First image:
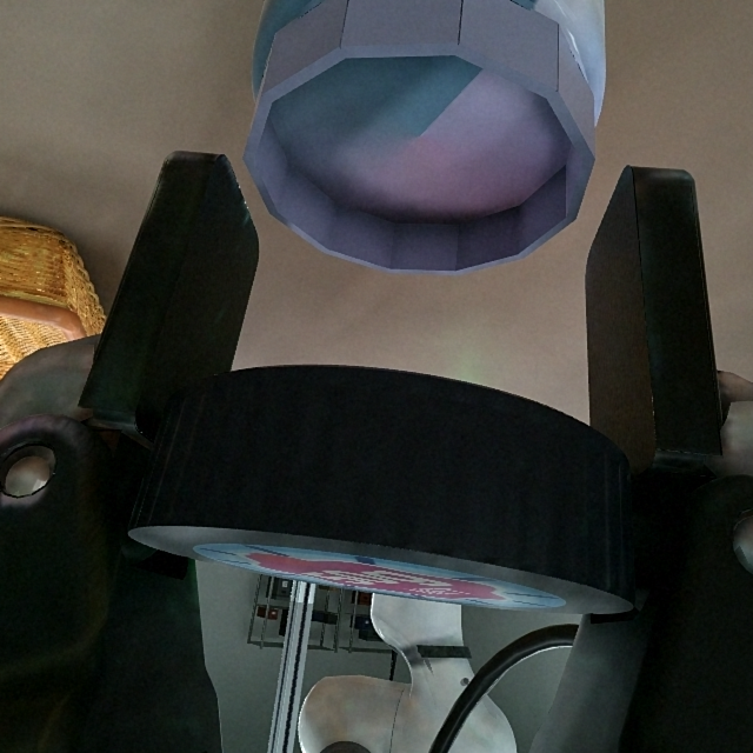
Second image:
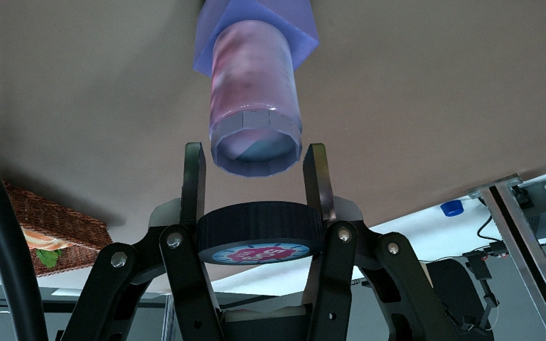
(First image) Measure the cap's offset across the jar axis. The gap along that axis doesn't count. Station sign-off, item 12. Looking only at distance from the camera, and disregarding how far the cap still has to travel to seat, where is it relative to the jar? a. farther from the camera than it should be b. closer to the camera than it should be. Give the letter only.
a
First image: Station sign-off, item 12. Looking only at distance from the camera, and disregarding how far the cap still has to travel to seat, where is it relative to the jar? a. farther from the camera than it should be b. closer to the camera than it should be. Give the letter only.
a
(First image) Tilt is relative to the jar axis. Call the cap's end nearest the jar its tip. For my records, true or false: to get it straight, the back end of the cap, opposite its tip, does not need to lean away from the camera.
False
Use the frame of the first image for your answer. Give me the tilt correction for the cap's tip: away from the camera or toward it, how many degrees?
Toward the camera, 4.3°
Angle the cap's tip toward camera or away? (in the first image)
toward
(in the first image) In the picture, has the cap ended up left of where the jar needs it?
No
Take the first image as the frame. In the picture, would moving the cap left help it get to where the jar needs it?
Yes
